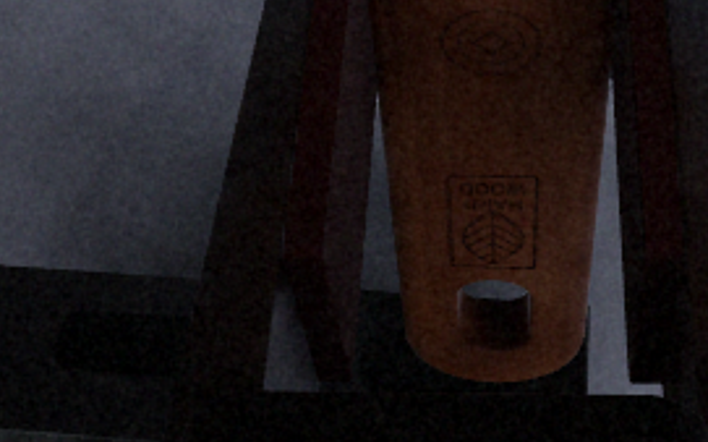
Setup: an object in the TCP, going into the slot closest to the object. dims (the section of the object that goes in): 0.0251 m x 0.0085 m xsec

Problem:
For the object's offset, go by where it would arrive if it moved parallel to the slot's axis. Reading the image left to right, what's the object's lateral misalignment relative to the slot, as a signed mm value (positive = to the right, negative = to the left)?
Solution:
+6.9 mm
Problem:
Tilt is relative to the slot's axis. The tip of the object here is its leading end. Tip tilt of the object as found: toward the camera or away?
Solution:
As found, the tip is tilted 4° toward the camera.
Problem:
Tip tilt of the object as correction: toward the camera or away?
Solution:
As correction, the tip should be tilted 4° away from the camera.
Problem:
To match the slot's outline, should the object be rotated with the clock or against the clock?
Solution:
with
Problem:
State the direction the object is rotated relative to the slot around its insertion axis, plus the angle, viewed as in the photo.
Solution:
counterclockwise, 3°
